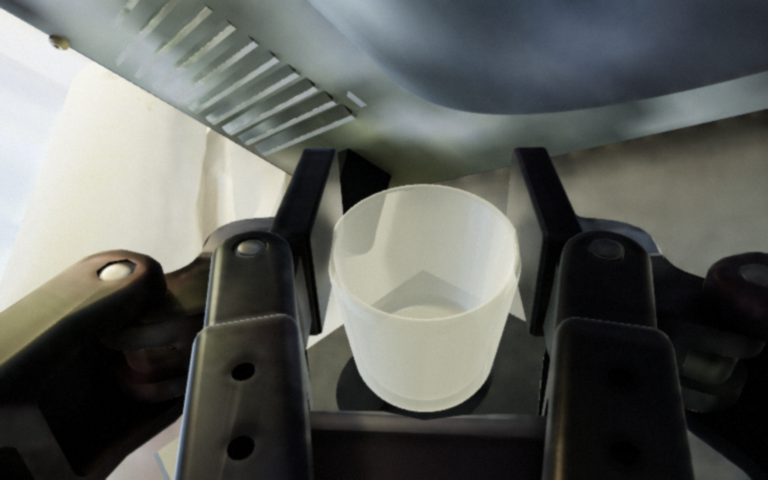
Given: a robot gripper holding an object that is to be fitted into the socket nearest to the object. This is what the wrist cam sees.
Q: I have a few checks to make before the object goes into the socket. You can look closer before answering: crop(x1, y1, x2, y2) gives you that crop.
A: crop(260, 150, 590, 480)
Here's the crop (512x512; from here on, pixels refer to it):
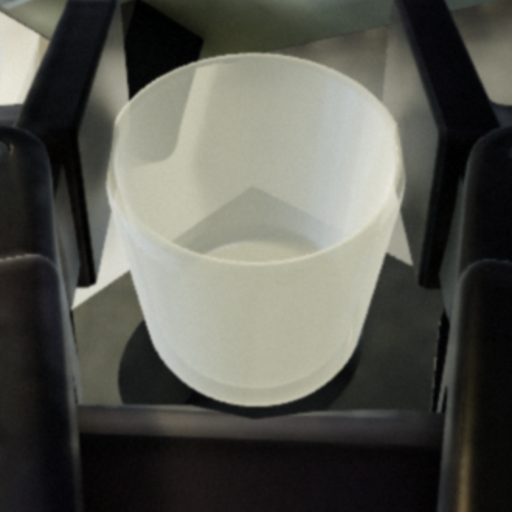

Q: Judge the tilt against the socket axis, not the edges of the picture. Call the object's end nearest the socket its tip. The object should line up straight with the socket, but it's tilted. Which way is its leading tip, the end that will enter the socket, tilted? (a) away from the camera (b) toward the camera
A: a

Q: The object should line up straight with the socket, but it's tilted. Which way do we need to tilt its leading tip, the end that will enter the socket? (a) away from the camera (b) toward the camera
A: b

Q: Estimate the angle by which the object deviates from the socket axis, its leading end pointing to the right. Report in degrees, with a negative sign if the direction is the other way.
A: -10

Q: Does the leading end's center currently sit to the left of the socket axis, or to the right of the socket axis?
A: right

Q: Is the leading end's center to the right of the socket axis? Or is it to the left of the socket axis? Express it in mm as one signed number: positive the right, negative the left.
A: 4

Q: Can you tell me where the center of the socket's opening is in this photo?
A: x=237, y=347

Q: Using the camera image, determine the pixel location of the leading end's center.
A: x=253, y=316

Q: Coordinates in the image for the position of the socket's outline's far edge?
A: x=213, y=273

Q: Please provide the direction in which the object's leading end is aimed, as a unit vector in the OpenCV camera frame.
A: [0.05, 0.71, 0.71]

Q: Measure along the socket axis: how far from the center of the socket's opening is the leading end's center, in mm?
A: 6 mm

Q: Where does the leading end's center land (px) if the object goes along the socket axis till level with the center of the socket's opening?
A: x=262, y=342

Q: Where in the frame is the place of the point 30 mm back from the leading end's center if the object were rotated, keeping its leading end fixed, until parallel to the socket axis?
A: x=202, y=163

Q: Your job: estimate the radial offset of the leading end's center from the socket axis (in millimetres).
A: 4 mm
